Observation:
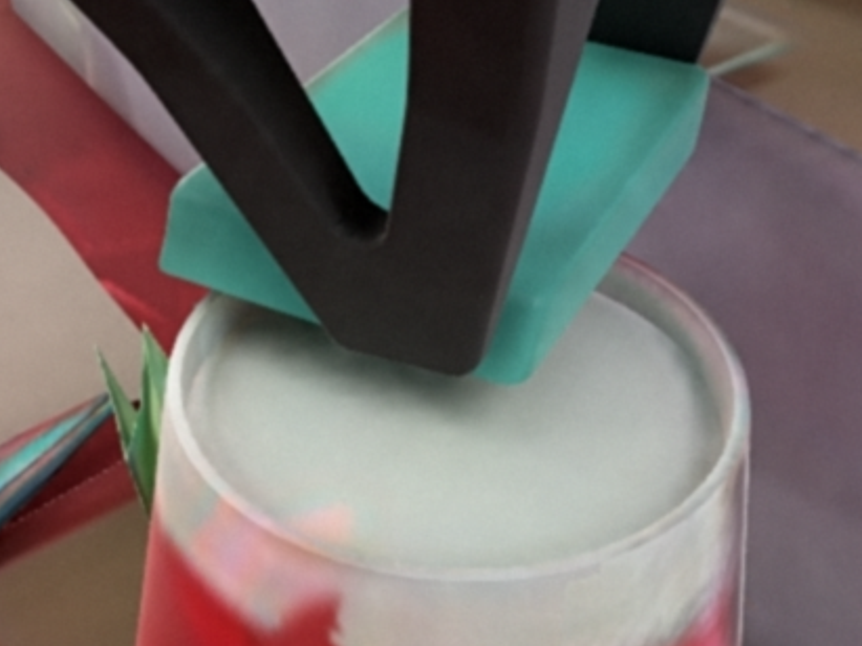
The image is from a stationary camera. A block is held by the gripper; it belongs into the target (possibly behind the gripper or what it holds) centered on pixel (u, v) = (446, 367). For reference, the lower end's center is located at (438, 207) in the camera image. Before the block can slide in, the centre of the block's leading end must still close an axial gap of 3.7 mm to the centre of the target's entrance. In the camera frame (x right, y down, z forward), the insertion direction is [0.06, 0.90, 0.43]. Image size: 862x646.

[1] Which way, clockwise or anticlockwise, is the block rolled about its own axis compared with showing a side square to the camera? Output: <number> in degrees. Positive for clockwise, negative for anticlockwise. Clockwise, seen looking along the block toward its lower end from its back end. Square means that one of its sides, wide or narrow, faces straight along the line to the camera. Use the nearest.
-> 29

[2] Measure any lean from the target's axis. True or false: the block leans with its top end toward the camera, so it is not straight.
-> True

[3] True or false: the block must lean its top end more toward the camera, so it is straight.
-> False

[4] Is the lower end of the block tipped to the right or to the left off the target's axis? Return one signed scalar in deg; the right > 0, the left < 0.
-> 1

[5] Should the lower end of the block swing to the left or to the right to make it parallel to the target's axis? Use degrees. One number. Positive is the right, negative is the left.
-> -1

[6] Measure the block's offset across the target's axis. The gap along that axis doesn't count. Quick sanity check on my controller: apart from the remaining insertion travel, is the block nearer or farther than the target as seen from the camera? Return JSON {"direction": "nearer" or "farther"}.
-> {"direction": "farther"}

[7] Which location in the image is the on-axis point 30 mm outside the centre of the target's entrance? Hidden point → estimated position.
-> (441, 79)

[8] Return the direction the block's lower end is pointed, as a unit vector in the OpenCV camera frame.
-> [0.09, 0.89, 0.46]

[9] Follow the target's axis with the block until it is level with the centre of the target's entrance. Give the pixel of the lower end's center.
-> (438, 236)
